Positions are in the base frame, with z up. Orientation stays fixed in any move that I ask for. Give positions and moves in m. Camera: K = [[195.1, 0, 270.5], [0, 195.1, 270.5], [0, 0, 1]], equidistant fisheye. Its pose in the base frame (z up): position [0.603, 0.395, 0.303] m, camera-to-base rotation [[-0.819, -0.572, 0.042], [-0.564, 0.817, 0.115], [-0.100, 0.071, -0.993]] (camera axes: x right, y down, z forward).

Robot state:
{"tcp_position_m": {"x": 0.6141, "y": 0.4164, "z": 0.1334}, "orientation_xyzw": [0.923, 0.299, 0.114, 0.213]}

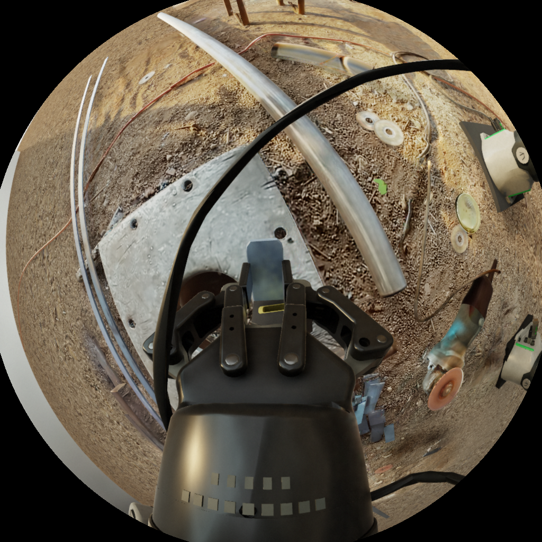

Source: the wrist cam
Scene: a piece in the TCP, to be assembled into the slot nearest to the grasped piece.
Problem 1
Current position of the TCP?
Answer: {"x": 0.6141, "y": 0.4164, "z": 0.1334}
